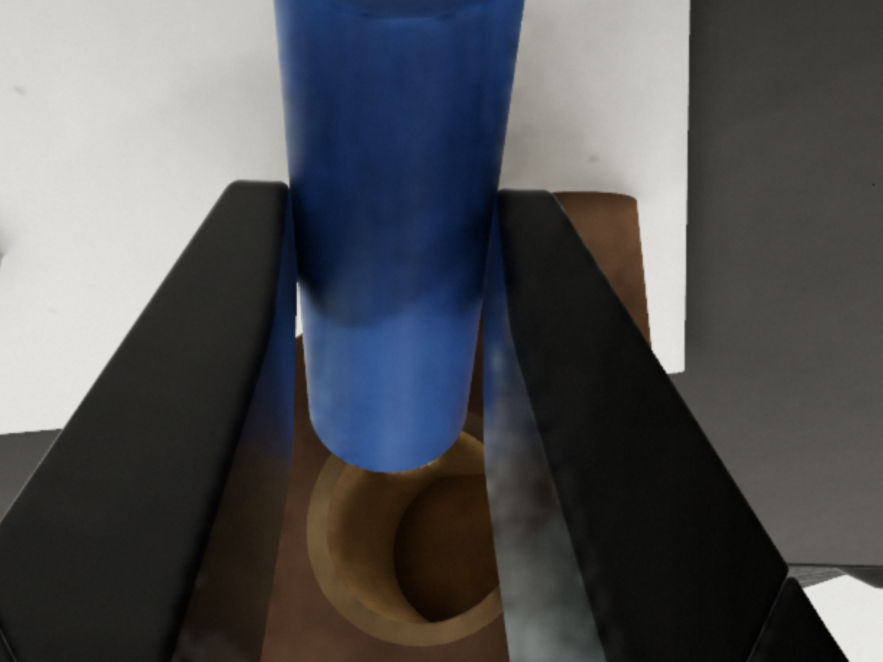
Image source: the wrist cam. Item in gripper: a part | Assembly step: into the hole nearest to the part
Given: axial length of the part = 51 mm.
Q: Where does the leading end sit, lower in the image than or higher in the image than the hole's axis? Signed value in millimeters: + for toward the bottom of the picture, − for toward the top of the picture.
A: -9
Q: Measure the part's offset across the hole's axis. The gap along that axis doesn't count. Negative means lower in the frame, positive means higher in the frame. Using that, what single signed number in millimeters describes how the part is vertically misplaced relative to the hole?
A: +9 mm
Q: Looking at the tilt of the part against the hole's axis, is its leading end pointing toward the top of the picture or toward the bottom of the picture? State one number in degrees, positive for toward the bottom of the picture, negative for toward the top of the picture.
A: 19
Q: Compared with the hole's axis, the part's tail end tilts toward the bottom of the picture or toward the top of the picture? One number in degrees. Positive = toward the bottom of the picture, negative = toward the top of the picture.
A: -19
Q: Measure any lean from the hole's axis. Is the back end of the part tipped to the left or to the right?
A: right
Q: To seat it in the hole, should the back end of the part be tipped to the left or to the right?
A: left
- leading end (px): (388, 410)
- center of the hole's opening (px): (421, 521)
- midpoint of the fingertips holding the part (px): (381, 232)
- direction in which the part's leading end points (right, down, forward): [-0.08, 0.52, 0.85]
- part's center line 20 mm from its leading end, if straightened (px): (324, 350)
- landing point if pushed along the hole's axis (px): (417, 437)
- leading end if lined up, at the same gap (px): (391, 504)
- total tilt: 24°
